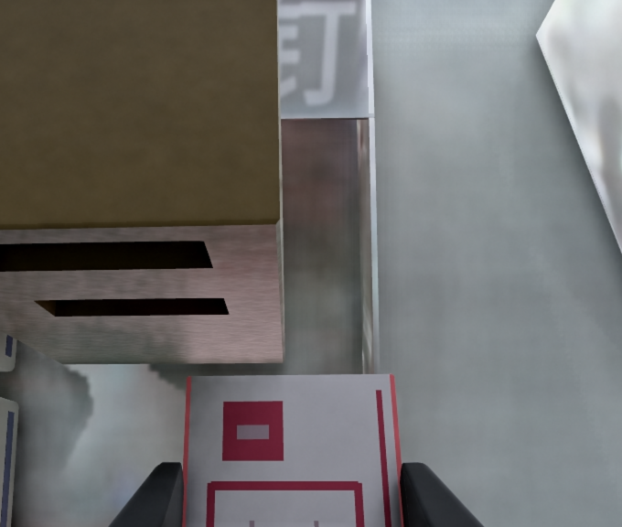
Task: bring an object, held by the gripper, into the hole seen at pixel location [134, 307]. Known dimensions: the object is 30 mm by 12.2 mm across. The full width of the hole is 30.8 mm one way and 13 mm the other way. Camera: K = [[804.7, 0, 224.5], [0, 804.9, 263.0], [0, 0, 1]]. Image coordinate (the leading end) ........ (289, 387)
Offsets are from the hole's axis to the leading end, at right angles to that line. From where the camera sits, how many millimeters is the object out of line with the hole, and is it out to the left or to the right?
24.8 mm, to the right

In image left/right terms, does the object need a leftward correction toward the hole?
Yes

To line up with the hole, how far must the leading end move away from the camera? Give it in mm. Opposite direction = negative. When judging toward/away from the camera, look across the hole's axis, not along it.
9.4

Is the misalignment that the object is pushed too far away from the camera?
No

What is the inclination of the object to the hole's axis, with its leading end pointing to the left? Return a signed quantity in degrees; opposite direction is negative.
-1.1

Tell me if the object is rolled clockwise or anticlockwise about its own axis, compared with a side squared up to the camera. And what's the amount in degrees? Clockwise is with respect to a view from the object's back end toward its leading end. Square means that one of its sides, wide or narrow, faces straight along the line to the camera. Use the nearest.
0.4 deg anticlockwise

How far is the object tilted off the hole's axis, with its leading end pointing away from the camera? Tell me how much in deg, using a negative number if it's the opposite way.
11.7

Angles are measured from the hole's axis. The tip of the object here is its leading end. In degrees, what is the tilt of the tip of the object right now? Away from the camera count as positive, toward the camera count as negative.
+11.7°

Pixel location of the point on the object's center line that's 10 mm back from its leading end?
(291, 453)

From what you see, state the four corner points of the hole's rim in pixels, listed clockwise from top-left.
(32, 300), (223, 297), (229, 314), (55, 316)

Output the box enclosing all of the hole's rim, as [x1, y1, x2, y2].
[32, 297, 229, 316]

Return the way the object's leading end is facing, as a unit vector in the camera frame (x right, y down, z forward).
[0.02, -0.89, 0.46]

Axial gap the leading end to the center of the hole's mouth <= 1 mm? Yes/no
No

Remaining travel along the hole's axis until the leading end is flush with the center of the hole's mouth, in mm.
14.2 mm

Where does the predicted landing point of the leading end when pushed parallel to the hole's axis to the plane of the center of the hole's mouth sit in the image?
(288, 296)
